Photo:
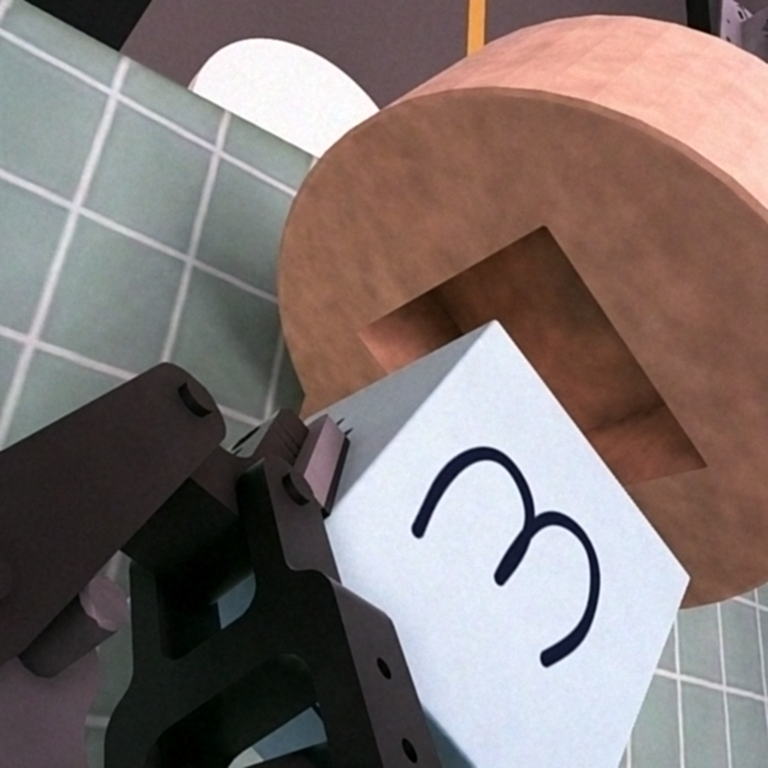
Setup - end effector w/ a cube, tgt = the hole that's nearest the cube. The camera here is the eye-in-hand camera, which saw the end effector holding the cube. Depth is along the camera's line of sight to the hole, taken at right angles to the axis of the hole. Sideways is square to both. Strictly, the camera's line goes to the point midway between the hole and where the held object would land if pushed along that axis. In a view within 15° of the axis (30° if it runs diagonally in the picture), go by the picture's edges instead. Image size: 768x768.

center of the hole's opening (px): [515, 393]
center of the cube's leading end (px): [479, 488]
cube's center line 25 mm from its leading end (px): [426, 564]
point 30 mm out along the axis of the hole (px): [462, 464]
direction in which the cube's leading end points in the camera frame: [0.52, -0.56, 0.64]
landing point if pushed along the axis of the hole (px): [534, 409]
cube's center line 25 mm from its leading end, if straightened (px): [426, 563]
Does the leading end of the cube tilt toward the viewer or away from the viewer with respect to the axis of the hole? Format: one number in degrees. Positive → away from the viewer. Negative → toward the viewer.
0
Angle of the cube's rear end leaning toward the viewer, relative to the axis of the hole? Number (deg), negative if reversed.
0
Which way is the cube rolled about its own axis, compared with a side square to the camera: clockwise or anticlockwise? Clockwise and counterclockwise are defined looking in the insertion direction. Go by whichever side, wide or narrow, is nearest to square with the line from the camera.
clockwise
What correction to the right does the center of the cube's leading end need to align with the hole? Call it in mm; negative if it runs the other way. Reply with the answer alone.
-6
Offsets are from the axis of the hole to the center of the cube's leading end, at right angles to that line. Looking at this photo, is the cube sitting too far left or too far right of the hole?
It's sitting too far right.
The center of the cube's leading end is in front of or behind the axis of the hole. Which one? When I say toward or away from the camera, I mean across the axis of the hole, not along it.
behind
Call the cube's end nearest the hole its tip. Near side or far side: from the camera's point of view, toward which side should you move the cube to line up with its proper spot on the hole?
Near side
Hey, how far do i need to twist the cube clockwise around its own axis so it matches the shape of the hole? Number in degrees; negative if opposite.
2
